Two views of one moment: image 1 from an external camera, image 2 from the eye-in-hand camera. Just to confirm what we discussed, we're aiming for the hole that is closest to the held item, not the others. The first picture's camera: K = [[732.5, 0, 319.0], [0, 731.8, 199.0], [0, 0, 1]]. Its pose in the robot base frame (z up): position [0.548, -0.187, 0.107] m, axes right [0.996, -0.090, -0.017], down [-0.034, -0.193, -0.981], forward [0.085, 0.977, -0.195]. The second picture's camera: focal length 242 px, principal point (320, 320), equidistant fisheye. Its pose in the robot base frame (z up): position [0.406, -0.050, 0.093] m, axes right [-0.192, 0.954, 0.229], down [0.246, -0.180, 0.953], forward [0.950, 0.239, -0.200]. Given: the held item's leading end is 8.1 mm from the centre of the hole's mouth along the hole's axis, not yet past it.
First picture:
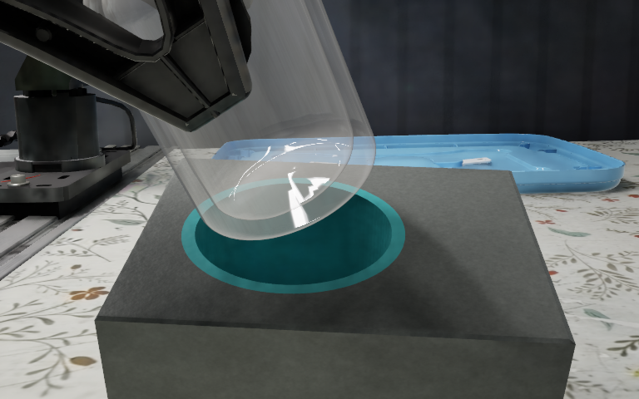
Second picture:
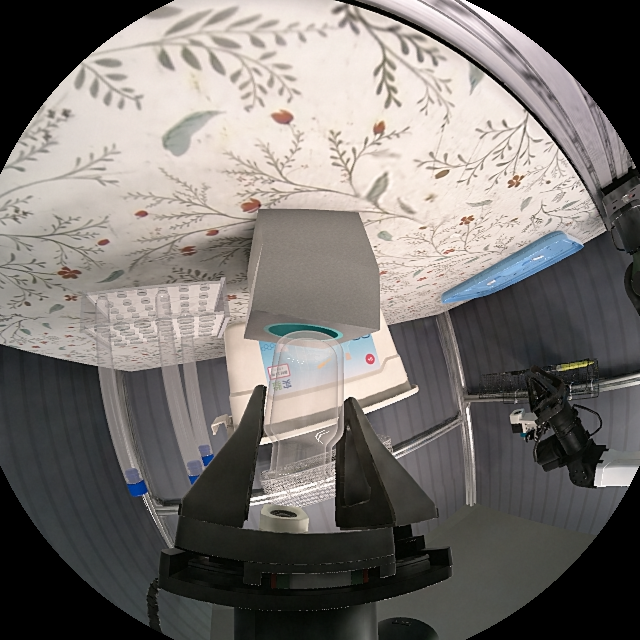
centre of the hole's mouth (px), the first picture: (293, 228)
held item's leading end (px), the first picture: (292, 186)
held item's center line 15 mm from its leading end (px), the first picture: (266, 132)
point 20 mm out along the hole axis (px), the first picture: (293, 148)
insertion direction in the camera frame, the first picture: [-0.01, 0.88, 0.48]
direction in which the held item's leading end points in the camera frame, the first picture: [0.36, 0.78, 0.52]
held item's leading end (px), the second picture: (309, 346)
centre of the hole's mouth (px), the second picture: (303, 333)
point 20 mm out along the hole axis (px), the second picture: (300, 364)
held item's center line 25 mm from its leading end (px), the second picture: (306, 383)
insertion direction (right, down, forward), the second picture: [0.07, -0.96, 0.26]
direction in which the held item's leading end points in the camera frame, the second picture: [0.04, -0.79, 0.61]
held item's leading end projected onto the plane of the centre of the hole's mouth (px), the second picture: (310, 334)
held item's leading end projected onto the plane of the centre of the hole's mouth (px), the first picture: (293, 217)

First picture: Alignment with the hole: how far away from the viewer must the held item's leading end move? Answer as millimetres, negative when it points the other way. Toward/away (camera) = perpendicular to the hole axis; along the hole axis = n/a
-5

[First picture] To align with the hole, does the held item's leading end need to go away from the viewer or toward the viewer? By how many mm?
5 mm toward

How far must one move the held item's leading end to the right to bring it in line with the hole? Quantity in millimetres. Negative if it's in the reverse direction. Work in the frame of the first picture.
0

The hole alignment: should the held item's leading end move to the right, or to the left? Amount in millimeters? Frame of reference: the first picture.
0 mm

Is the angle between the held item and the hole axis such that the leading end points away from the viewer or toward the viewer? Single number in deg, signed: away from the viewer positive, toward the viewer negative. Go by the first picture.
5

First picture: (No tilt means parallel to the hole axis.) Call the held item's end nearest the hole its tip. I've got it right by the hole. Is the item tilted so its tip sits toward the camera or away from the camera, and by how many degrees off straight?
Tip away from the camera, 5°

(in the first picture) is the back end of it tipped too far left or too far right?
left

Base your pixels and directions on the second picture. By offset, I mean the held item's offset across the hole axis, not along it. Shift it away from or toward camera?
Toward

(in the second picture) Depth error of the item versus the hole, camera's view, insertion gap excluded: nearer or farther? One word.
farther

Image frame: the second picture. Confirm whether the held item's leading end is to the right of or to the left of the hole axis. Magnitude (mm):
5 mm right

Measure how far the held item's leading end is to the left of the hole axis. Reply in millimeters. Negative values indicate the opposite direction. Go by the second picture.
-5
